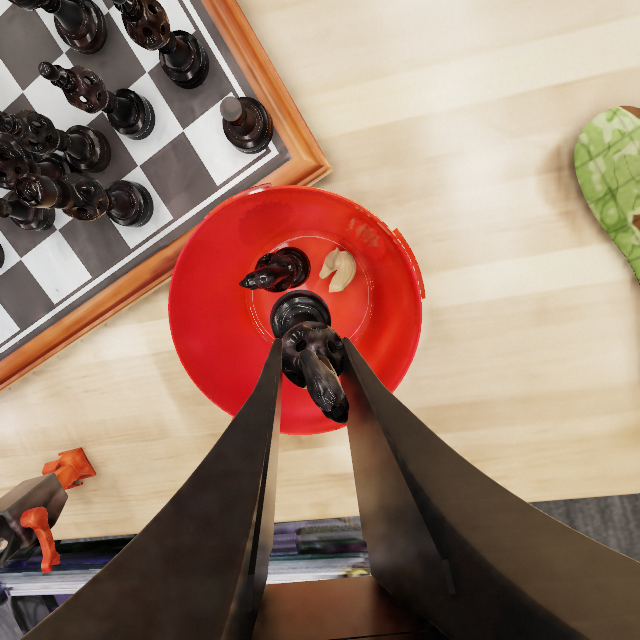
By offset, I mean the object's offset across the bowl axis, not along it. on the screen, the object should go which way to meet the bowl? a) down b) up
a
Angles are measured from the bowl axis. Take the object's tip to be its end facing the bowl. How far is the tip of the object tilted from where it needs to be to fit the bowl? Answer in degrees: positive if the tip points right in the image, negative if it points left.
-14°
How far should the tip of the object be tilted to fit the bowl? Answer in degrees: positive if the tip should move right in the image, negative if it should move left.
+14°
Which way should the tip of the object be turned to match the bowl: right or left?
Right
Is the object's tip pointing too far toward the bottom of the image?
No
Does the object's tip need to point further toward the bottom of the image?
Yes
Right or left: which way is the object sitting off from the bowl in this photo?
right
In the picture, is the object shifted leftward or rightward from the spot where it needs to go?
It's shifted rightward.
